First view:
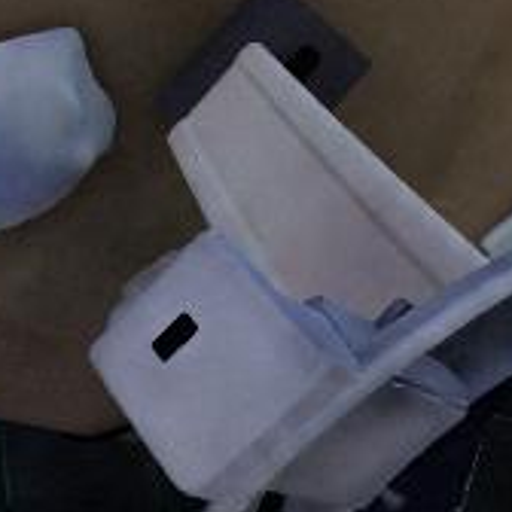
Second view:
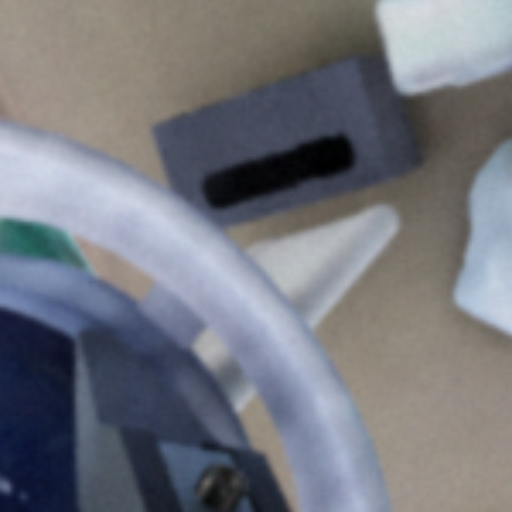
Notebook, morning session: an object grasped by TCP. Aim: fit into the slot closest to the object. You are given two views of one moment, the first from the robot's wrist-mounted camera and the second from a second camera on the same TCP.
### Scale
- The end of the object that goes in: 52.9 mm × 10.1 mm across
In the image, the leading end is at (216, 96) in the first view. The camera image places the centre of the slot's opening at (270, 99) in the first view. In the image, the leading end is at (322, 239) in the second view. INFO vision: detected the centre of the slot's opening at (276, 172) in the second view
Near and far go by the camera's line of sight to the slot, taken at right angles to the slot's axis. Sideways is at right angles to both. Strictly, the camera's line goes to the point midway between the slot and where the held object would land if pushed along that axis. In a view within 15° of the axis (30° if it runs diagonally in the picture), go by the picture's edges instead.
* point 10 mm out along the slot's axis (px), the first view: (280, 109)
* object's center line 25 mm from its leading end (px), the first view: (235, 124)
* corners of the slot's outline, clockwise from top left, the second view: (198, 177), (346, 129), (358, 167), (209, 212)
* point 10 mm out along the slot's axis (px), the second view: (266, 175)
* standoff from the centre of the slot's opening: 8.6 mm
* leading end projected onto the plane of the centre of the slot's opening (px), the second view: (329, 234)
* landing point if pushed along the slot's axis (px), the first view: (209, 87)
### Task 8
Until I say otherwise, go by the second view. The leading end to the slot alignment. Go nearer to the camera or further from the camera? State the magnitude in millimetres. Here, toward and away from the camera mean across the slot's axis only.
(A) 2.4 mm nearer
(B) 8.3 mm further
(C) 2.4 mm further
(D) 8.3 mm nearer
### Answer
B
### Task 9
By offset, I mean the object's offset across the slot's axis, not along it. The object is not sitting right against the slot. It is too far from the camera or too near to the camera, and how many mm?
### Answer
Too near to the camera, by 8.3 mm.
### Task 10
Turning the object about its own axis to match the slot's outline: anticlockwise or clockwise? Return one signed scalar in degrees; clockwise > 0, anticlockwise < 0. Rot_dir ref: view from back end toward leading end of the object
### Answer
2
